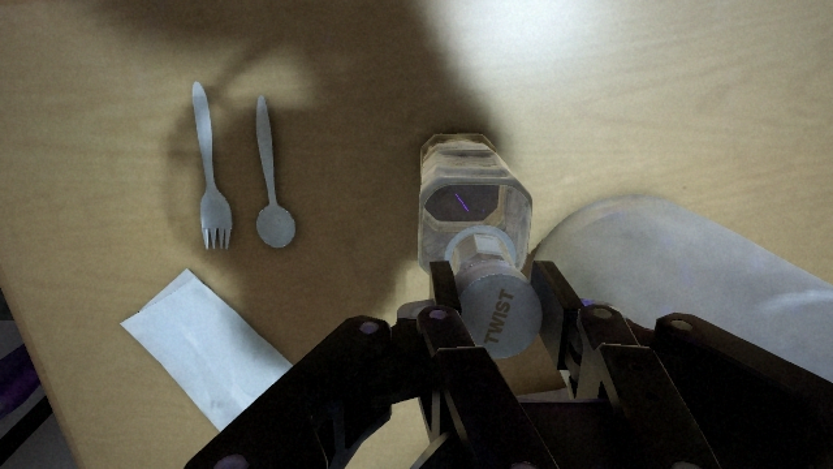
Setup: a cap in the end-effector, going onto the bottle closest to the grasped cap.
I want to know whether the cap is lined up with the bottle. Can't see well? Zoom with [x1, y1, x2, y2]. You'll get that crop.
[420, 230, 570, 380]
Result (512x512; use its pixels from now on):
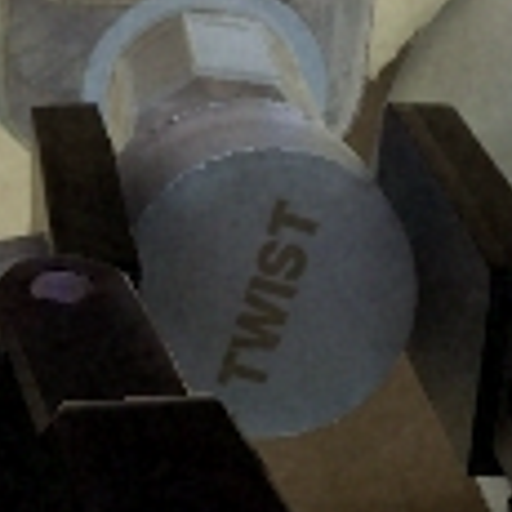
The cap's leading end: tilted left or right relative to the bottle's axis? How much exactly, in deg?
Left, 6°
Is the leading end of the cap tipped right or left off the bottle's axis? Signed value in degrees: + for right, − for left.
-6
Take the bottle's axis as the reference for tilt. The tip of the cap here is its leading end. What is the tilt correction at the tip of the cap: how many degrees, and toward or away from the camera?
11° toward the camera
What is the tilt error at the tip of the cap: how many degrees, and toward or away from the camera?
11° away from the camera
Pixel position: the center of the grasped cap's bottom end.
(232, 236)
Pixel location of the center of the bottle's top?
(220, 164)
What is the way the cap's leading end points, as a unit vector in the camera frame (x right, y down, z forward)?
[-0.01, -0.14, 0.99]
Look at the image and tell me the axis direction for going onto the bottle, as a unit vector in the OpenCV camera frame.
[0.03, -0.35, 0.94]
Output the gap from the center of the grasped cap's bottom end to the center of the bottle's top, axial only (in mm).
18 mm
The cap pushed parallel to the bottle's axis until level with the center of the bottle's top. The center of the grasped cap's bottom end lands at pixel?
(214, 164)
